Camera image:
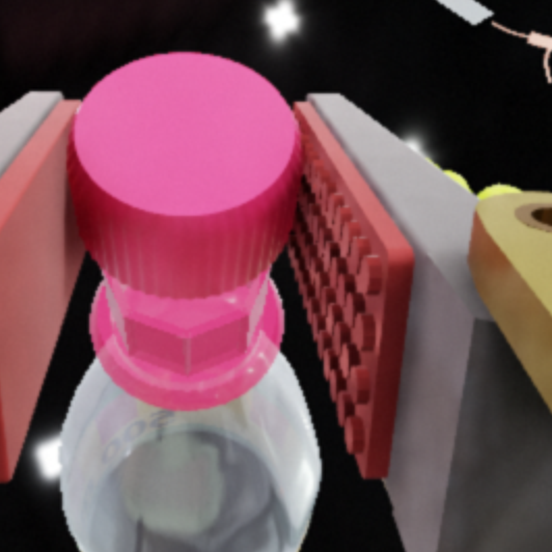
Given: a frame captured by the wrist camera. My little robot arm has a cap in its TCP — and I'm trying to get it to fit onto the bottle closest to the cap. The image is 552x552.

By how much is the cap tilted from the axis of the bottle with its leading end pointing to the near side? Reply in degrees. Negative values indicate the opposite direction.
-0.4

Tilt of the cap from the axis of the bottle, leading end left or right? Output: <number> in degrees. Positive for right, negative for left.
-0.5

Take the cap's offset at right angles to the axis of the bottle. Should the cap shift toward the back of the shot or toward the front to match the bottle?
Toward the front

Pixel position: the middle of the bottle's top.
(186, 262)

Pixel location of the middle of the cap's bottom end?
(185, 206)

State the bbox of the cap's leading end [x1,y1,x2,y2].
[76, 126, 292, 300]

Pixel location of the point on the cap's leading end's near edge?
(186, 300)

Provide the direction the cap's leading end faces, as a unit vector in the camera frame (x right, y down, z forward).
[-0.03, 0.57, 0.82]

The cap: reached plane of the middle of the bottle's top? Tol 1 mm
no

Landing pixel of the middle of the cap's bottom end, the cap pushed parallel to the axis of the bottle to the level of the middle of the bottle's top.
(185, 242)
